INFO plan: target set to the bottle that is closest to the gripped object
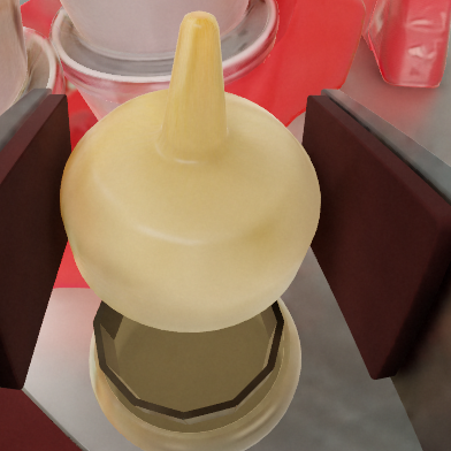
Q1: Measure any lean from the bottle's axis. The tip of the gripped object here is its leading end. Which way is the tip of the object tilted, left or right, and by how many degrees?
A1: Left, 7 degrees

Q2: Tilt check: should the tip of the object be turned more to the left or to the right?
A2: right

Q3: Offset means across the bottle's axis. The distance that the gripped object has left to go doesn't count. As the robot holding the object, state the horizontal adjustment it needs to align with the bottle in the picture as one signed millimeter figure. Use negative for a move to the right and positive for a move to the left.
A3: +3.5 mm

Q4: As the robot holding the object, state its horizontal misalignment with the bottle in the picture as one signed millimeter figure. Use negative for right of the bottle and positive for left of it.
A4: -3.5 mm

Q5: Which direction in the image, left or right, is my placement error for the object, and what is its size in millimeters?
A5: Right, 3.5 mm

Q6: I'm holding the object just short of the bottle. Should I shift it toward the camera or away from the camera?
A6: I should shift it toward the camera.

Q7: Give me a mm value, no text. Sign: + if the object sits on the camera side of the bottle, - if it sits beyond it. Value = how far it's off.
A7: -14.4

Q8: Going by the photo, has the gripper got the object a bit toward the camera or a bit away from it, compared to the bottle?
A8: A bit away from the camera, 14.4 mm.

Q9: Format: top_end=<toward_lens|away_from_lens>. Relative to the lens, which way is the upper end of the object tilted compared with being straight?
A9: top_end=away_from_lens

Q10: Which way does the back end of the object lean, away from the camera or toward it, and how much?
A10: Away from the camera, 3 degrees.

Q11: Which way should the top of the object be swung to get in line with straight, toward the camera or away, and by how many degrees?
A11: Toward the camera, 3°
